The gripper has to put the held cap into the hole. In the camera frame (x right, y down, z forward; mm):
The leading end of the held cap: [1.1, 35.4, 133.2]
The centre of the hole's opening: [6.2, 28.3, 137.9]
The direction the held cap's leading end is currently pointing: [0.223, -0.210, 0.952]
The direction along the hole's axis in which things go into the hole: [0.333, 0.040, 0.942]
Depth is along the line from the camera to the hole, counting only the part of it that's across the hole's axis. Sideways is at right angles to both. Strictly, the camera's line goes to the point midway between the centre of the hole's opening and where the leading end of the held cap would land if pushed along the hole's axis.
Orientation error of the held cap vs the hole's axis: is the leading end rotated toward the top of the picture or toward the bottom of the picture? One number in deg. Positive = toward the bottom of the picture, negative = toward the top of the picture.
-15

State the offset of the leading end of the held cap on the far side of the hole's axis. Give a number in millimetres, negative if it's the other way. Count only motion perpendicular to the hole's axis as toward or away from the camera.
6.8

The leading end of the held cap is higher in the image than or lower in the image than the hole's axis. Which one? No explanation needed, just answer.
lower
